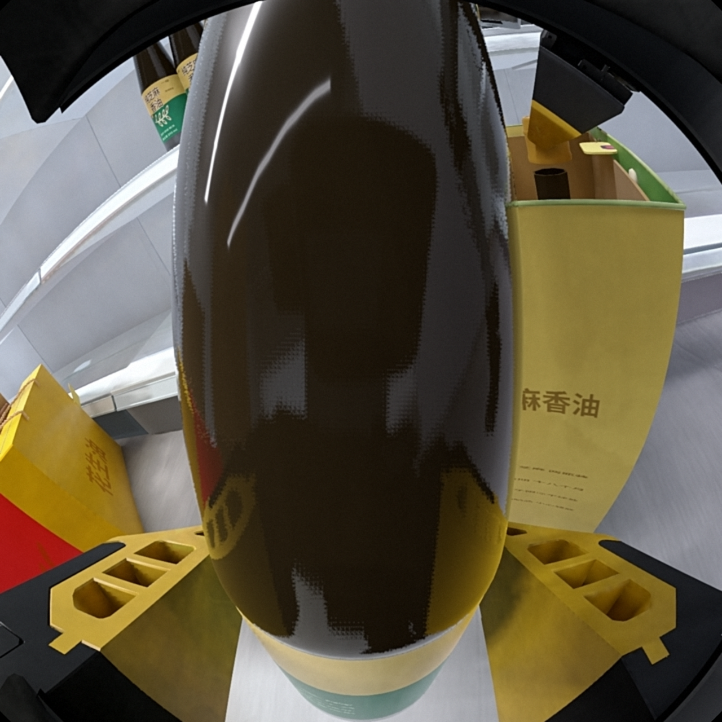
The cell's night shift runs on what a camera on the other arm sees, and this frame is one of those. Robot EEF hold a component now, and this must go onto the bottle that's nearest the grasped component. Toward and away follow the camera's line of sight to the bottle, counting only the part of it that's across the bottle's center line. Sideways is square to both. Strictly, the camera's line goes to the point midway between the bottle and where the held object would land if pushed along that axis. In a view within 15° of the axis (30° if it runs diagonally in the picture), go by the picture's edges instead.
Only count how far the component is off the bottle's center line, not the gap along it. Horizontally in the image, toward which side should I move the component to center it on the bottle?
The left.
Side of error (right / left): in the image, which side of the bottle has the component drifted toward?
Right
